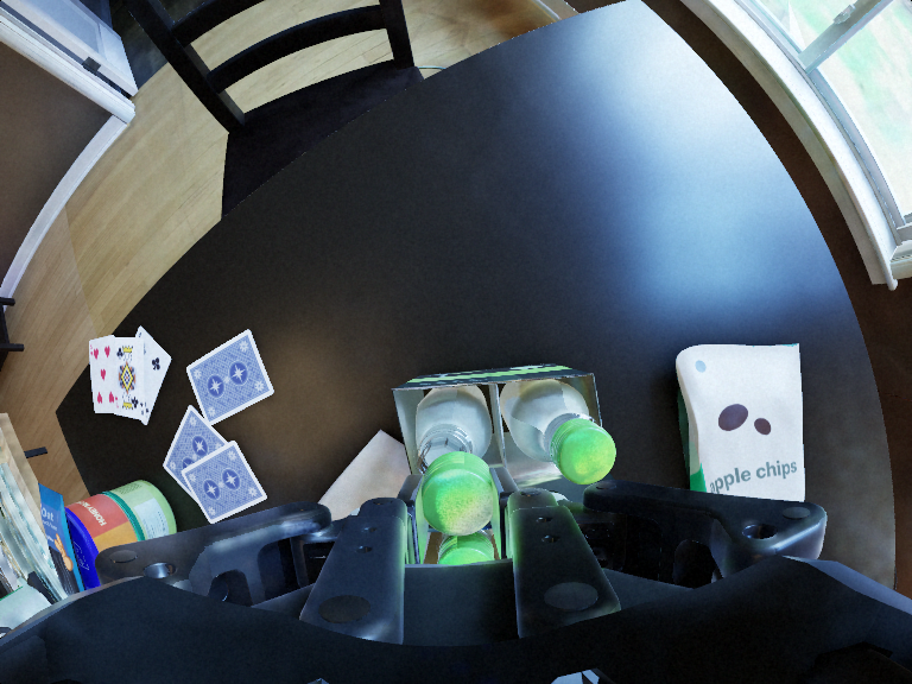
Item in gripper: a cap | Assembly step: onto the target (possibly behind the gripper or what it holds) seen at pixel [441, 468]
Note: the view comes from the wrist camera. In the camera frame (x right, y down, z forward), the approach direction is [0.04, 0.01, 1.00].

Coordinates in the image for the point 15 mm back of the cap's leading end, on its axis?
[457, 501]
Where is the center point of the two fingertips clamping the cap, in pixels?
[458, 498]
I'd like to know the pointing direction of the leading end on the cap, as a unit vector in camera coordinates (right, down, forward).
[0.02, -0.04, 1.00]
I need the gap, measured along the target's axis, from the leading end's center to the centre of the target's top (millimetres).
15.9 mm
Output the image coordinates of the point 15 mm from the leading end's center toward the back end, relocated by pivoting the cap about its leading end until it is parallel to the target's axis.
[457, 499]
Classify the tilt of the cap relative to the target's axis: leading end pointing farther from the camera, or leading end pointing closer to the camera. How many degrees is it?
Closer, 3°
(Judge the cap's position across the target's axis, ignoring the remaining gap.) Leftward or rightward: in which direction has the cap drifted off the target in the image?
Rightward
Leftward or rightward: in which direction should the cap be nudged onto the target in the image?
Leftward
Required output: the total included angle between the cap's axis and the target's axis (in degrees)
3°
